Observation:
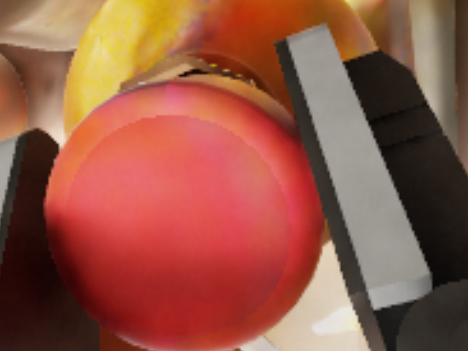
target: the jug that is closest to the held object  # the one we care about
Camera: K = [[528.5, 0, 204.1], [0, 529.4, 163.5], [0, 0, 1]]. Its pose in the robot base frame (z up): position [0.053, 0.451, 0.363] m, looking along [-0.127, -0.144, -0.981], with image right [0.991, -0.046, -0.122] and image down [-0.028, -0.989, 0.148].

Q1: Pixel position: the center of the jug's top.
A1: (186, 146)
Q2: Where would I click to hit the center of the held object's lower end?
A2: (204, 187)
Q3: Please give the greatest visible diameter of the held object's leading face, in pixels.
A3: 223 px
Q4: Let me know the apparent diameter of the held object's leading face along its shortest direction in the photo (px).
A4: 213 px
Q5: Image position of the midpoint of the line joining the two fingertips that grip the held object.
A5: (177, 157)
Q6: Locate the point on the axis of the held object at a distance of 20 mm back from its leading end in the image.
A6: (179, 225)
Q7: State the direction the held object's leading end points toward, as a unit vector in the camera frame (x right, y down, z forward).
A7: [0.16, -0.19, 0.97]
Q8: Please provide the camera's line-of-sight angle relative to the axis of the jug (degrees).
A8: 11 deg
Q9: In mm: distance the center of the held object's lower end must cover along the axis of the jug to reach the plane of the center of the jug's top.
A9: Can't tell exactly from nearly end-on: probably 0 to 7 mm. A look from the side would help.
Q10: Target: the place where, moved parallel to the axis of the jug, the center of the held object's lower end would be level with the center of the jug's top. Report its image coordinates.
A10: (207, 182)
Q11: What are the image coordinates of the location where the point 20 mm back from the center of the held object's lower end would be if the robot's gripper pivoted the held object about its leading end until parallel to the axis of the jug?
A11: (185, 218)
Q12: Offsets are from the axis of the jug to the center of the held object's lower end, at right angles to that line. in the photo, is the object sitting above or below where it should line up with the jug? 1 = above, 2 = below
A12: 2
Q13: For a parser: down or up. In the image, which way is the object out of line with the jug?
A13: down
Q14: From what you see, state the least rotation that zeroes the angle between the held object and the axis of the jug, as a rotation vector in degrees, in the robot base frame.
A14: [-2, 2, 0]
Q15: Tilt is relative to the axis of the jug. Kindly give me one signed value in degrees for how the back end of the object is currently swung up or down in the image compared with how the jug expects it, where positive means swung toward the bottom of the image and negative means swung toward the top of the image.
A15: +3°
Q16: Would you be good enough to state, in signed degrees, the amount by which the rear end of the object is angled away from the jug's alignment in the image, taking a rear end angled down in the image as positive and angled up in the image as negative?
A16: +3°
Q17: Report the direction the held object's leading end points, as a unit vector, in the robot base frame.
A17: [0.04, 0.04, -1.00]
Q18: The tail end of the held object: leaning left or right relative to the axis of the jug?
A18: left
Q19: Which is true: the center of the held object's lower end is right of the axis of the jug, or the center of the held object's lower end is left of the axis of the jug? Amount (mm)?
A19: right, 3.7 mm
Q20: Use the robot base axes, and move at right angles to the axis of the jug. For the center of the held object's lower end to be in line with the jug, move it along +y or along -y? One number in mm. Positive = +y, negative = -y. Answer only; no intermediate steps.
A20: 6.2
